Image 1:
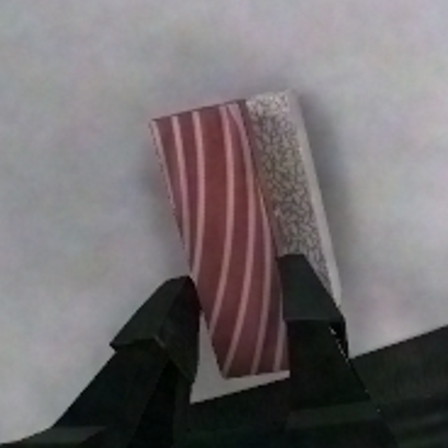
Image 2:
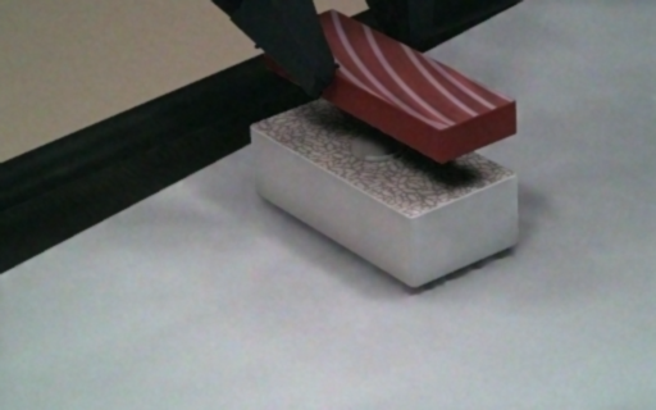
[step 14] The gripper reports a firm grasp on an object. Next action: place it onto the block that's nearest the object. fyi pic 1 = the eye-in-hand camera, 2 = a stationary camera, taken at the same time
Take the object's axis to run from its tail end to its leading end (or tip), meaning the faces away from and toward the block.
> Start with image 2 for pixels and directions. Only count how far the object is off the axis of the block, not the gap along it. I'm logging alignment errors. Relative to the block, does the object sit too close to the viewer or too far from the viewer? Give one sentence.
It sits too far from the viewer.
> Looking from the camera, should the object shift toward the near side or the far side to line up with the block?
Near side
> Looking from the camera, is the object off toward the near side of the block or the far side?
Far side
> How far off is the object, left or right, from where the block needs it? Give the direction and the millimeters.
3 mm right
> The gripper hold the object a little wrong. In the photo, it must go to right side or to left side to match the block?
Left side
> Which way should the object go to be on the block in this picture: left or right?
left
